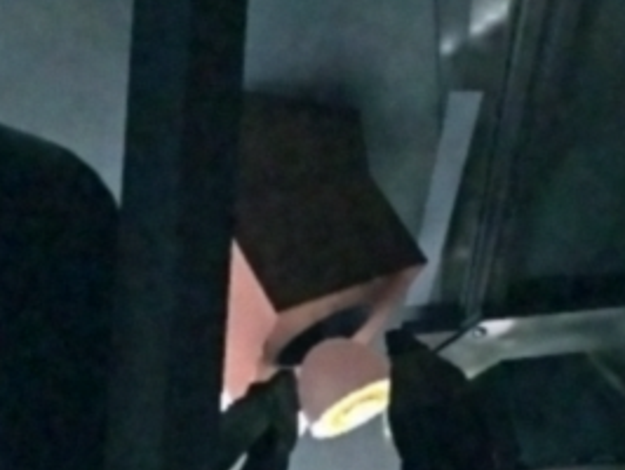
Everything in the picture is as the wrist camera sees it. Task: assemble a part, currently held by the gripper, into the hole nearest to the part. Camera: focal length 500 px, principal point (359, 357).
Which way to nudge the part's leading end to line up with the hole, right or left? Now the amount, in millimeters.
2.6 mm right
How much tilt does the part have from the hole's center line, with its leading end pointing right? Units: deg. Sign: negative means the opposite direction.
0
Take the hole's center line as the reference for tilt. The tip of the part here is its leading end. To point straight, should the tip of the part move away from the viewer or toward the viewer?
toward
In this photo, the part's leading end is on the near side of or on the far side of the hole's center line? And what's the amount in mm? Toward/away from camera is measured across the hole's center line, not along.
Hard to tell from this view: probably between 2.0 mm to the near side and 11.0 mm to the far side. I'd look again from closer, or from another side.
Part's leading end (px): (321, 346)
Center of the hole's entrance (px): (324, 338)
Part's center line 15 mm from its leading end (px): (339, 378)
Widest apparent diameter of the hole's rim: 105 px
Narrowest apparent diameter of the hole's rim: 31 px
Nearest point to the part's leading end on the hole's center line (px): (325, 340)
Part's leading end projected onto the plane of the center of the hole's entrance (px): (320, 344)
